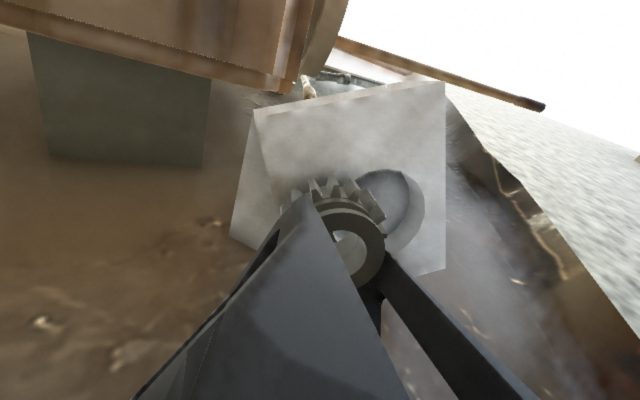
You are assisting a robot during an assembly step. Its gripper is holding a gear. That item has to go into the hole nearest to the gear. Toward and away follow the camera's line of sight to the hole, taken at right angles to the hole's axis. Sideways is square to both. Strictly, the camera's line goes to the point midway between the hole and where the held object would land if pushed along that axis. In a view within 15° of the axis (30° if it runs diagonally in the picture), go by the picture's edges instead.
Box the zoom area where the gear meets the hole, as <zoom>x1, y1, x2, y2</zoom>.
<zoom>190, 70, 500, 380</zoom>
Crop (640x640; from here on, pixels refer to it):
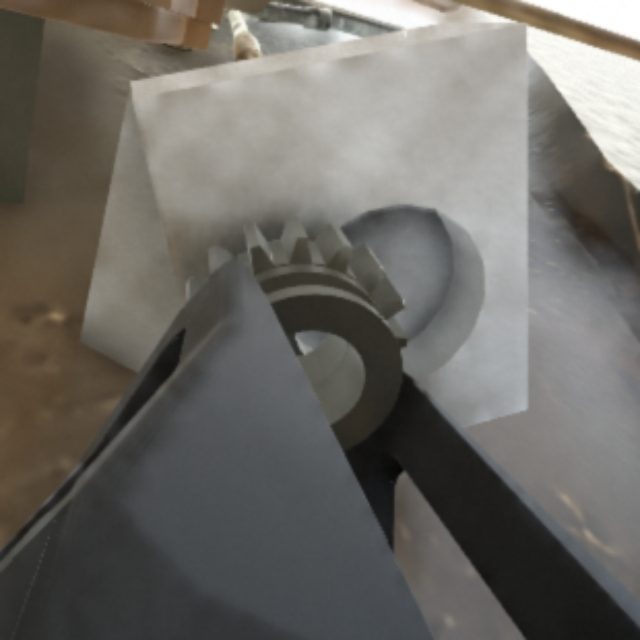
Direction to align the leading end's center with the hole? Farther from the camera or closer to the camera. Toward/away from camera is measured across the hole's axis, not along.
farther
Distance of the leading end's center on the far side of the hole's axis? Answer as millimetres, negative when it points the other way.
-13
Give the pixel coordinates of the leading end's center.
(286, 316)
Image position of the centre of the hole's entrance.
(391, 303)
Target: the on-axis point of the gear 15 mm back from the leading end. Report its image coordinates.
(299, 358)
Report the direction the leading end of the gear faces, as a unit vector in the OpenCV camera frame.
[-0.12, -0.39, 0.91]
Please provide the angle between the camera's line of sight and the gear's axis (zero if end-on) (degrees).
29°
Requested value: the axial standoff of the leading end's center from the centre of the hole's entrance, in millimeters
2 mm
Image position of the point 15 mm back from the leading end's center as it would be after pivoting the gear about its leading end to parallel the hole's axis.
(307, 355)
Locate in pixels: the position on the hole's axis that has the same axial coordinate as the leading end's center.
(395, 308)
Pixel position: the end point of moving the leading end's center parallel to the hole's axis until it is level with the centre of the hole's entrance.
(283, 311)
